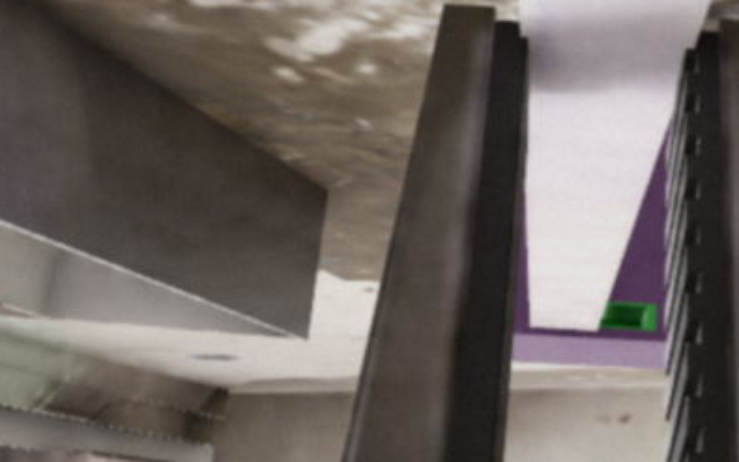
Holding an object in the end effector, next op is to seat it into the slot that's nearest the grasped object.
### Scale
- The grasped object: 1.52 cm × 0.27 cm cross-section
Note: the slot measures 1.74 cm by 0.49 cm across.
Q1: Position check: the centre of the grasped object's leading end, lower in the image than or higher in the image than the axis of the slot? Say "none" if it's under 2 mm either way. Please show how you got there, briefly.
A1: Leading end at [564, 322], slot at [609, 315]
Gap along the axis ≈ 5.2 mm
Pushed straight in, it lands at [563, 326]
Its miss has a component of 12.3 px down in the image
Scale that way ≈ 4.36 px/mm
Offset = 12.3 / 4.36 = 2.8 mm
Answer: lower
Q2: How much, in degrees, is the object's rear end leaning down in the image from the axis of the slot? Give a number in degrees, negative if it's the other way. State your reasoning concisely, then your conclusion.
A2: Leading end at [564, 322]
50 mm back along its center line: [569, 289]
If it were straight, that would be at [569, 277]
The difference has a component of 12.6 px down in the image
At about 5.16 px/mm, that's 12.6 / 5.16 = 2.4 mm
Its rear end leans asin(2.4 / 50) = 3° that way, so its leading end points up in the image
Answer: 3
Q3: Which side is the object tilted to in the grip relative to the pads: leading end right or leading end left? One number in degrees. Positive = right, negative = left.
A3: -1
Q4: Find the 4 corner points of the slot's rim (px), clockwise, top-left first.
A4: [572, 302], [647, 306], [646, 327], [571, 323]
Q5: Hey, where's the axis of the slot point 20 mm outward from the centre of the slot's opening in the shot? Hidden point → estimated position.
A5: [614, 298]
